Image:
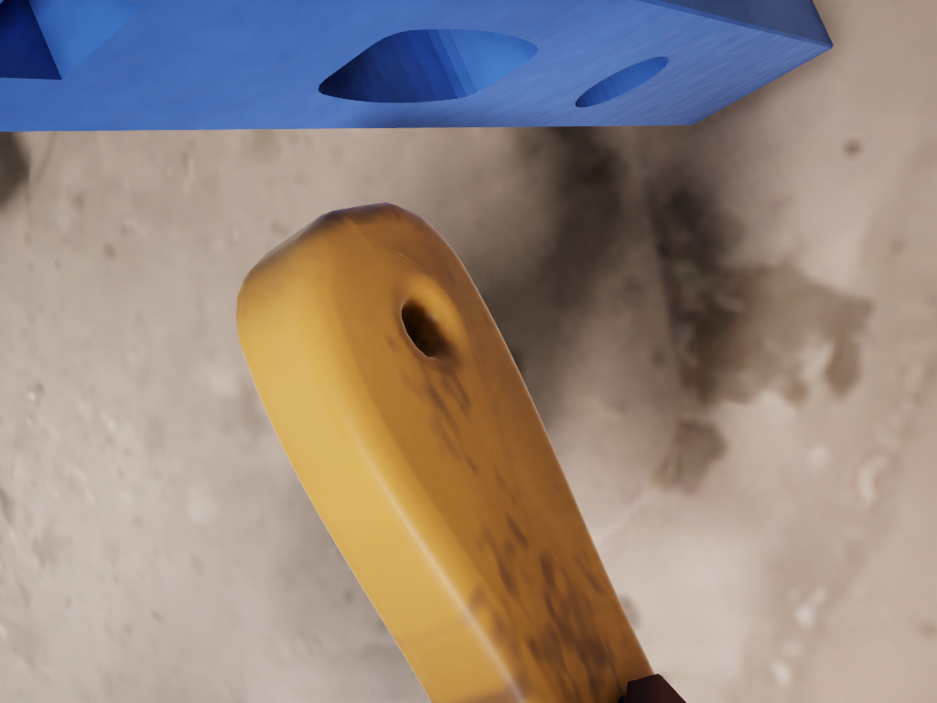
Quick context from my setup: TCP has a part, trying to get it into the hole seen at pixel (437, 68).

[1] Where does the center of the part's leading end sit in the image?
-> [322, 228]

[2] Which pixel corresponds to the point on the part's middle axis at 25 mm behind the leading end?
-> [412, 409]

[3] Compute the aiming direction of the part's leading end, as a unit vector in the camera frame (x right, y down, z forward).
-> [-0.44, -0.89, 0.05]

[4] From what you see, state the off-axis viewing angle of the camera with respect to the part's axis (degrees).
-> 78

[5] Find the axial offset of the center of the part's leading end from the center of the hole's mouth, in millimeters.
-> 14

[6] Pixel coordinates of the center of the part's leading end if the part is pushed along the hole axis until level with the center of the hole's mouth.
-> [277, 123]

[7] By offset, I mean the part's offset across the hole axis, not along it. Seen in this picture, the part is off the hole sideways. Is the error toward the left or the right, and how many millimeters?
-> Toward the left, 21 mm

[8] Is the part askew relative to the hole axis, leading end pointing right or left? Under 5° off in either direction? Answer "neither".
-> neither

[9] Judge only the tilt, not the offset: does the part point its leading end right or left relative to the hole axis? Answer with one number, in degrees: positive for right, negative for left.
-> -3

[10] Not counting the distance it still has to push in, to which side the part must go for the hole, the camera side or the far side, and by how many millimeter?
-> To the far side, 6 mm.

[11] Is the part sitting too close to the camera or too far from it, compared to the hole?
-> Too close
